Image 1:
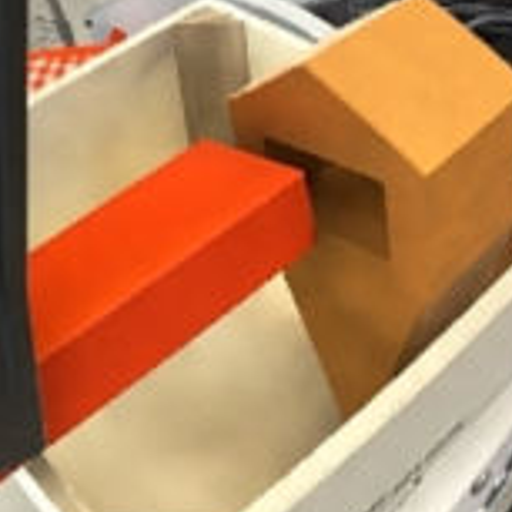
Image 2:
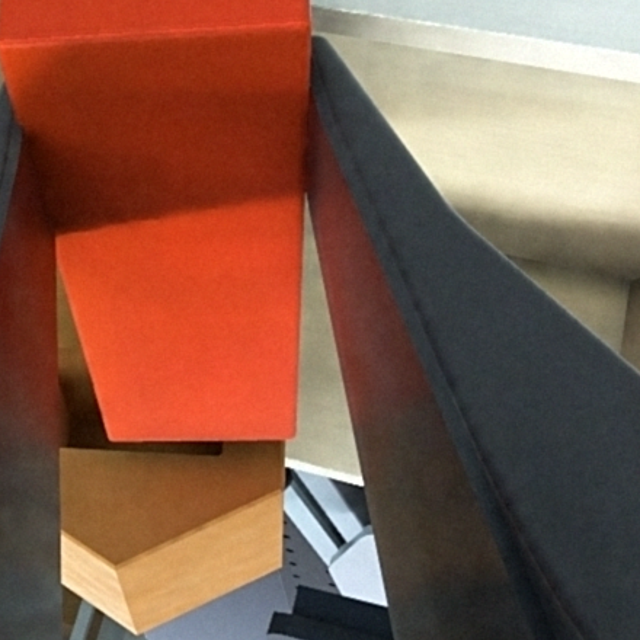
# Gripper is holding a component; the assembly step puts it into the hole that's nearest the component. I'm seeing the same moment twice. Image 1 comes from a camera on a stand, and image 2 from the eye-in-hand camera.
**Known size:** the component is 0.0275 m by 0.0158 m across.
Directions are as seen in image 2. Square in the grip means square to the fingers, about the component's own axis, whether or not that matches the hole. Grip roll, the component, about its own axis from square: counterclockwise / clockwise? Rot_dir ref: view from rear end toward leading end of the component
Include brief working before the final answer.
Across its leading end, its midline runs from (110, 394) to (294, 391)
Square in the fingers, that would run from (110, 401) to (293, 384)
So it's rolled about 5° clockwise
Answer: clockwise
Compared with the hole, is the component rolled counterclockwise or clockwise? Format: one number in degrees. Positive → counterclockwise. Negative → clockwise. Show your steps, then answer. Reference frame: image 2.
Across its leading end, its midline runs from (110, 394) to (294, 391)
Matched to the hole, that would run from (110, 389) to (294, 397)
So it's rolled about 4° counterclockwise
Answer: 4
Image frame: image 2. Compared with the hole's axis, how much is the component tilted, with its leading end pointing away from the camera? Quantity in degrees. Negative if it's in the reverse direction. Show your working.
If it were straight, the component would be seen about 26° from end-on
It's seen about 25° from end-on
Its rear end leans 26 - 25 = 1° towards the camera, so its leading end points away from the camera
Answer: 1
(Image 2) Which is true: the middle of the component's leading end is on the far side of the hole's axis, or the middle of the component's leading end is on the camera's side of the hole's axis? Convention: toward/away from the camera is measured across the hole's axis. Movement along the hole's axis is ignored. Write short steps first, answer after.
Image 2: leading end at (201, 393), hole at (131, 399)
Image 1: leading end at (260, 187), hole at (325, 196)
Let g be the gap along the axis, d the offset away from image 2's camera, and s the offset to the right in image 2
s ≈ 10.7 mm
In image 2 it looks -1.3 mm out along the axis: 0.44 g + 0.9 d - 0.05 s = -1.3
In image 1 it looks 9.0 mm out along the axis: 0.83 g + 0.3 d + 0.48 s = 9.0
Solving: g = 6.0 mm, d = -3.8 mm
Answer: camera's side
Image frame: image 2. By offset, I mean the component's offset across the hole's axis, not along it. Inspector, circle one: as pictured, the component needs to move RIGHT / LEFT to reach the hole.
Left
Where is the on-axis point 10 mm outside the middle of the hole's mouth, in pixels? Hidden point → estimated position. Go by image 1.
(289, 224)
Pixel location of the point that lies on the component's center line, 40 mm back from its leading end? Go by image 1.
(94, 304)
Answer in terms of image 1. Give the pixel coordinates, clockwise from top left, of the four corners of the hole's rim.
(262, 134), (384, 182), (390, 262), (277, 207)
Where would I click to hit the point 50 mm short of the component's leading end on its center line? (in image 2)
(179, 212)
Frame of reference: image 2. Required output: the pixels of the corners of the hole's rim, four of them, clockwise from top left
(46, 346), (228, 353), (222, 456), (33, 446)
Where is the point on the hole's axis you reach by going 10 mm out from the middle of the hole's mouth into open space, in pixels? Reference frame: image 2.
(125, 370)
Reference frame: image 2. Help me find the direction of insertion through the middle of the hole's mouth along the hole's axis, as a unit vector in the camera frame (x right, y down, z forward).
[0.15, 0.50, 0.85]
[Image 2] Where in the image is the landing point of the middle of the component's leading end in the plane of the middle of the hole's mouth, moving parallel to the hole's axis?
(202, 410)
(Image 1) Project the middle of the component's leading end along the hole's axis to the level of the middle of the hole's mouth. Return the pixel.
(281, 172)
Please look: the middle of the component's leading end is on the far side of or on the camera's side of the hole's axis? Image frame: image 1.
far side
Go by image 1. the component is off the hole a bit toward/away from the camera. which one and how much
away, 7.4 mm
